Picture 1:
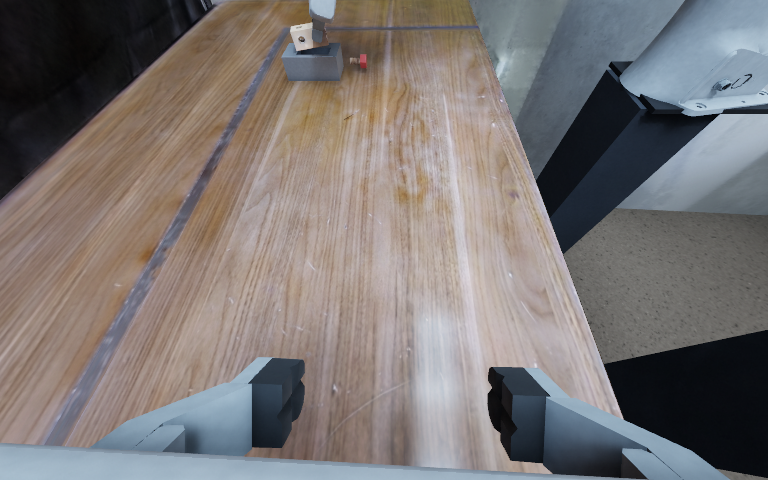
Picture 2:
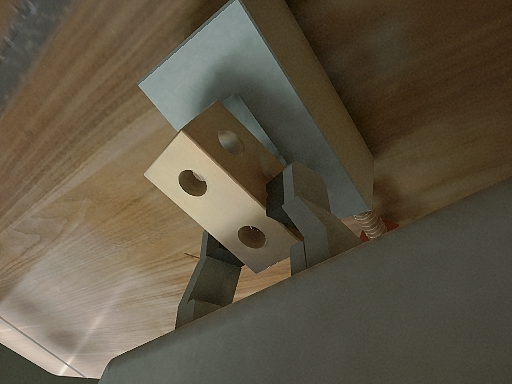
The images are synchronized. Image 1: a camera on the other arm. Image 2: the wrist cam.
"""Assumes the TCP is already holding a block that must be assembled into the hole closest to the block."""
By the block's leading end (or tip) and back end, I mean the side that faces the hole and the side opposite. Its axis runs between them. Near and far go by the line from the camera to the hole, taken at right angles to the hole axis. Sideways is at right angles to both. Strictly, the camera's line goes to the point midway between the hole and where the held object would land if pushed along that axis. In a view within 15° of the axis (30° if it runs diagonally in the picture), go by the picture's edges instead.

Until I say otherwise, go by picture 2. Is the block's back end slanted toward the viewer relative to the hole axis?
Yes

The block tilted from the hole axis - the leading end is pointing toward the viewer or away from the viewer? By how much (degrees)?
Away, 4 degrees

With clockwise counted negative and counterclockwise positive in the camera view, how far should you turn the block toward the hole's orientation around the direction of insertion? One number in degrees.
-13°

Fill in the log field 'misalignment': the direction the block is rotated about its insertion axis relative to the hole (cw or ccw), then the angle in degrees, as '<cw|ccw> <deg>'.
ccw 13

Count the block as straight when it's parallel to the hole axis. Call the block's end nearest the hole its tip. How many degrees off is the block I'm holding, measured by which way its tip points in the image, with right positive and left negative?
3°

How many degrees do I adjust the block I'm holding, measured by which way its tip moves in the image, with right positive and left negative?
-3°

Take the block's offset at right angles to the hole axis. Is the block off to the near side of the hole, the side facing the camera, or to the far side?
near

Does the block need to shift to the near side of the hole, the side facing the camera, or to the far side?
far

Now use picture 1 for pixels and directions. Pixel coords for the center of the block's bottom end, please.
(312, 45)

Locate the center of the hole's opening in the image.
(313, 51)

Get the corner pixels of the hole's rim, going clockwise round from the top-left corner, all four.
(299, 47), (330, 47), (328, 54), (296, 54)

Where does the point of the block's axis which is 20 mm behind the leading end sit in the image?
(308, 32)

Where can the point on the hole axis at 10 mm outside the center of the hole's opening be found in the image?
(312, 44)

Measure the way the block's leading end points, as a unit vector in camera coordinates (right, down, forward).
[0.10, 0.58, 0.81]

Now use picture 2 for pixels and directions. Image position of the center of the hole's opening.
(252, 163)

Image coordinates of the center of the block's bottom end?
(249, 170)

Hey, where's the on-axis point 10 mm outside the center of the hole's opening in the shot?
(245, 175)

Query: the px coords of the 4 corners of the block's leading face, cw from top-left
(217, 98), (320, 200), (274, 228), (180, 141)

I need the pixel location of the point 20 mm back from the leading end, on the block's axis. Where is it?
(232, 195)

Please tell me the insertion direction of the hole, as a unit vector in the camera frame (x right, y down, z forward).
[0.29, -0.63, 0.72]

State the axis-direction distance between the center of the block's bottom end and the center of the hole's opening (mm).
8 mm

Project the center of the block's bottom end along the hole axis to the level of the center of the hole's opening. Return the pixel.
(254, 160)

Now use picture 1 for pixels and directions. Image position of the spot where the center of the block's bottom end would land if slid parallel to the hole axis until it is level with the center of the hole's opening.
(313, 50)
